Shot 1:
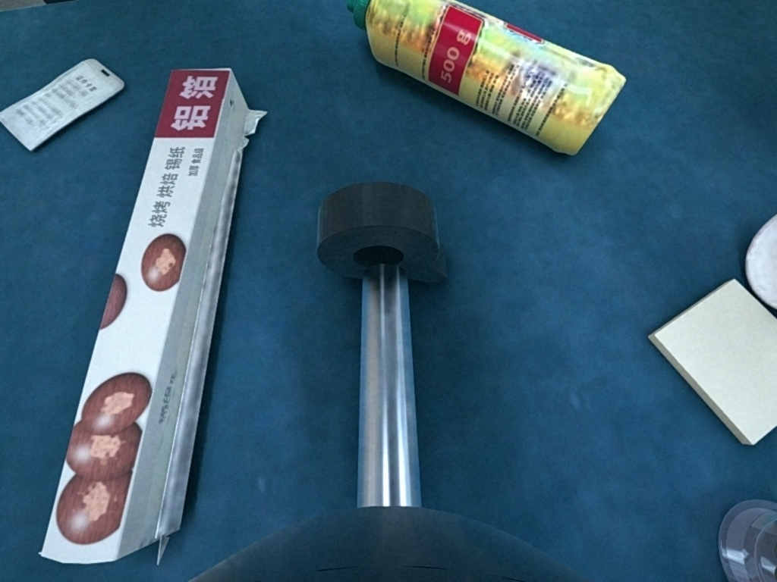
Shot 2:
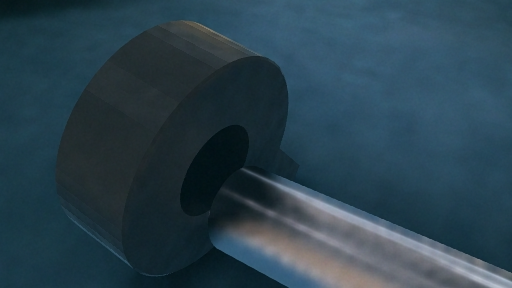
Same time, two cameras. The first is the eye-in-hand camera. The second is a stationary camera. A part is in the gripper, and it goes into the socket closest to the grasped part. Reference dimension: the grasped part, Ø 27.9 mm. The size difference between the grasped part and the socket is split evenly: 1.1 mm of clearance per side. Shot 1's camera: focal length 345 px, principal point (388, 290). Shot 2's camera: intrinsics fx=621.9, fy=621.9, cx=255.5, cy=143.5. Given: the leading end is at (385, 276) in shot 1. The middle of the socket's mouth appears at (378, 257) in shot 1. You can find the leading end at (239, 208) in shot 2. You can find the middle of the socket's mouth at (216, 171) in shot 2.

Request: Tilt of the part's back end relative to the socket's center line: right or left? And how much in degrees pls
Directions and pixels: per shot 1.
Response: left, 1°

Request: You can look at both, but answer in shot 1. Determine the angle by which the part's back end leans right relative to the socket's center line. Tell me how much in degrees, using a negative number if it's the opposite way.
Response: -1

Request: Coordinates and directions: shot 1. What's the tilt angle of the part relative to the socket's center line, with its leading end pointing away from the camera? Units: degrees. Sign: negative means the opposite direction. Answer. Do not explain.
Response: 13

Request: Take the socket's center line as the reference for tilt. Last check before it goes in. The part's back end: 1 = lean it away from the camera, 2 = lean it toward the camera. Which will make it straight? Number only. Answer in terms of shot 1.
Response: 1

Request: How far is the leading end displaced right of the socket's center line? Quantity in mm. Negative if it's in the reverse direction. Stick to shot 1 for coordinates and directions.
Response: 3.7

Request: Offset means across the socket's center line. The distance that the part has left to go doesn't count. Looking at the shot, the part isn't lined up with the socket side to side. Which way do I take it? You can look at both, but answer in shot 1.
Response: Left

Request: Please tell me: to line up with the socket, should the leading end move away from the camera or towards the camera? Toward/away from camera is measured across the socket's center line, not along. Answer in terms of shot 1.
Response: towards

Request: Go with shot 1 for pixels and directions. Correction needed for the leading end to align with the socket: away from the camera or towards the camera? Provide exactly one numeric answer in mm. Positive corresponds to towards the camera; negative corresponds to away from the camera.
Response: 16.1
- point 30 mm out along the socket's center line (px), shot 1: (379, 305)
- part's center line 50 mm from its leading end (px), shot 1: (386, 350)
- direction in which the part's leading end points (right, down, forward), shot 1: [-0.02, -0.84, 0.54]
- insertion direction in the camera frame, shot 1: [-0.03, -0.94, 0.34]
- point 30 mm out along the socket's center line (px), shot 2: (299, 223)
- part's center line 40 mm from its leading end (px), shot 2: (348, 260)
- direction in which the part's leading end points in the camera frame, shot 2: [-0.76, -0.30, 0.58]
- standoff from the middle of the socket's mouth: 5.7 mm
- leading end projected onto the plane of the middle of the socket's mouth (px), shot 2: (225, 199)
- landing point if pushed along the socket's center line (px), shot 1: (384, 268)
